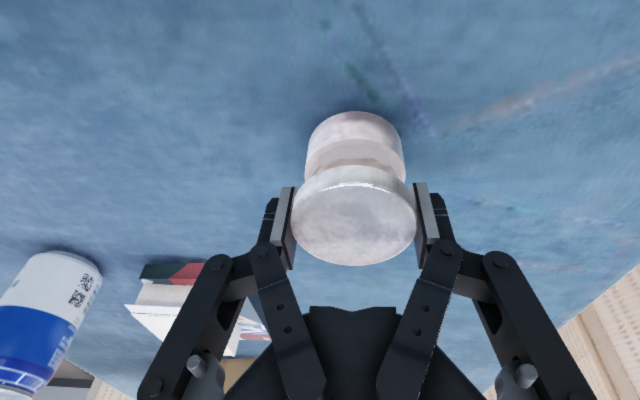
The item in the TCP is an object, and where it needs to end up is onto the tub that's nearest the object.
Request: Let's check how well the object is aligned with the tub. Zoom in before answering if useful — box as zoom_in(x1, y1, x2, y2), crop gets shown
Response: zoom_in(240, 70, 460, 290)
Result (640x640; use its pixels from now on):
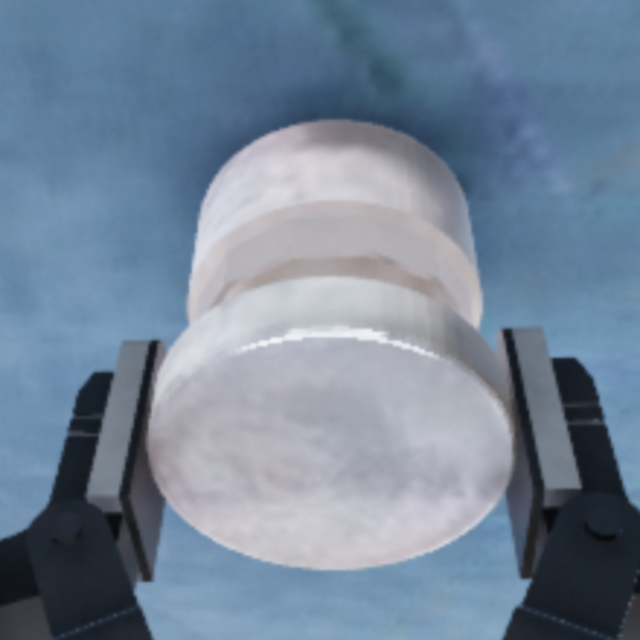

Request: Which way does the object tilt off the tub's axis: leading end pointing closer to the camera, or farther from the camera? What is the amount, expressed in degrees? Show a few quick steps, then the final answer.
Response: If it were straight, the object would be seen about 50° from end-on
It's seen about 46° from end-on
Its rear end leans 50 - 46 = 4° closer to the camera, so its leading end points farther from the camera
Final answer: Farther, 4°

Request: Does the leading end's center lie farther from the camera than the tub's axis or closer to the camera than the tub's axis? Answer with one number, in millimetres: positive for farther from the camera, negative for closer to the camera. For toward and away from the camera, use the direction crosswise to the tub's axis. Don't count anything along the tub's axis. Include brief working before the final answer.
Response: Leading end at (329, 408), tub at (333, 354)
Gap along the axis ≈ 20.7 mm
Pushed straight on, it lands at (328, 321)
Its miss has a component of 32.9 px closer to the camera
Scale that way ≈ 3.8 px/mm
Offset = 32.9 / 3.8 = 8.7 mm
Final answer: -8.7

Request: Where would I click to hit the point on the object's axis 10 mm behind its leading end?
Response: (328, 454)

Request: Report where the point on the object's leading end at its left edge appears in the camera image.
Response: (156, 408)

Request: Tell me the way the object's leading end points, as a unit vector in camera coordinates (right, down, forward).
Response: [0.07, -0.70, 0.71]

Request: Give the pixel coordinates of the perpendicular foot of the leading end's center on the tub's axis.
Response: (333, 441)

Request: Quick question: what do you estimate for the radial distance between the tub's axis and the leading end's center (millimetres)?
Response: 8.7 mm
